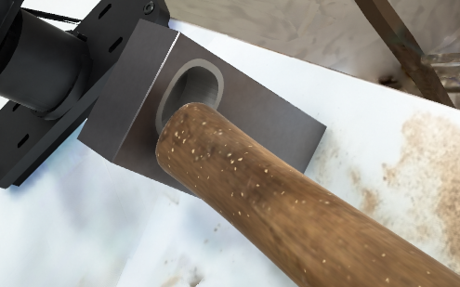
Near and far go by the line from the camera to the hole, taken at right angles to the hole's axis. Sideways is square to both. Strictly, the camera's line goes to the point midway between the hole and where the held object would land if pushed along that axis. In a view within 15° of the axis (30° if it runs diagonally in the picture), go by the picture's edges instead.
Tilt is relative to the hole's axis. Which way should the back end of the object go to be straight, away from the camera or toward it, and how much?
Away from the camera, 5 degrees.
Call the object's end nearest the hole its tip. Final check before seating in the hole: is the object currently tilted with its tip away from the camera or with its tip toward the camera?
It is tilted with its tip 5° away from the camera.
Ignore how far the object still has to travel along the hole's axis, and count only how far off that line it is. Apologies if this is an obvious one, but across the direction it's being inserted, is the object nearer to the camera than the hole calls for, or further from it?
nearer
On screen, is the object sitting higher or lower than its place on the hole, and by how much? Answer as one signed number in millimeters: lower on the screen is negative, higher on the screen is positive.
-13 mm
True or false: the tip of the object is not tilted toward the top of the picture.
False
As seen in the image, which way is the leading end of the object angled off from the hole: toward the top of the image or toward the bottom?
top
